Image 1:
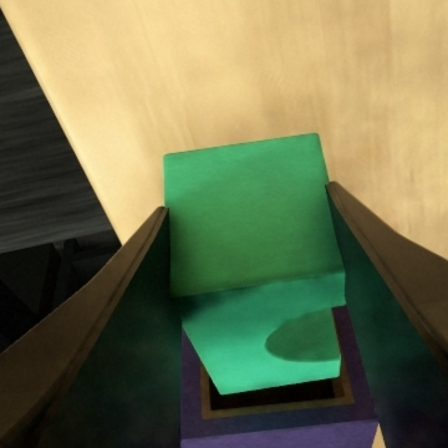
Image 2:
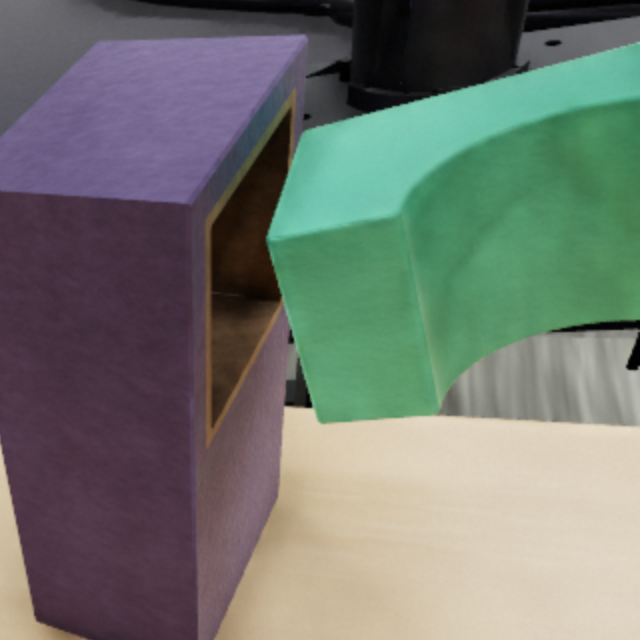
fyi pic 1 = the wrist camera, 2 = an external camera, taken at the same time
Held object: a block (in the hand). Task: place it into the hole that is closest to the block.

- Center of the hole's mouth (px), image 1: [270, 346]
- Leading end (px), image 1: [272, 329]
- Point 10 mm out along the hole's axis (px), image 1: [271, 327]
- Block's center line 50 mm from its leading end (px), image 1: [259, 259]
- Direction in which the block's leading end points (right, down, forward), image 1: [0.06, 0.56, 0.82]
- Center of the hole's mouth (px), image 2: [251, 270]
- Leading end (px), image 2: [308, 275]
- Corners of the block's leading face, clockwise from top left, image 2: [301, 130], [343, 303], [316, 426], [263, 240]
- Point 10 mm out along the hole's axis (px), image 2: [312, 276]
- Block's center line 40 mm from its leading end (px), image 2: [611, 224]
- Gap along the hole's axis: 9.5 mm
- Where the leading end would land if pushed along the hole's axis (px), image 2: [250, 269]
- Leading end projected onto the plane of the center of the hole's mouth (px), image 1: [271, 346]
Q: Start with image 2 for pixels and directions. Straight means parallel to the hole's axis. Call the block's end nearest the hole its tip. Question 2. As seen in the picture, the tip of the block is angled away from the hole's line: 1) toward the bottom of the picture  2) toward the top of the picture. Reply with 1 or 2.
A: 1
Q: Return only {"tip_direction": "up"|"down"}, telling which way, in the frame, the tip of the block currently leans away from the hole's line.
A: {"tip_direction": "down"}
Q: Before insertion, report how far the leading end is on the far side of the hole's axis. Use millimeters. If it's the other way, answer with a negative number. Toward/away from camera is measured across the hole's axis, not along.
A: -0.4
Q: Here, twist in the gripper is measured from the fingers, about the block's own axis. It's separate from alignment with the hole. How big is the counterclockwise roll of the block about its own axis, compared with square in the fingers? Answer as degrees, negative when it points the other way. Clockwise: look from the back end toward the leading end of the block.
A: 0
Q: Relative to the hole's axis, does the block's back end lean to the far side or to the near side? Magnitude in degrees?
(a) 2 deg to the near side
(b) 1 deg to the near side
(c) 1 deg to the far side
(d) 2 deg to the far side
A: a
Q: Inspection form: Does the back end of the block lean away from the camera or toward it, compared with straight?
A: The back end leans 2° toward the camera.
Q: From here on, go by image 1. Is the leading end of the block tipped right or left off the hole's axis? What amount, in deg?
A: Right, 5 deg
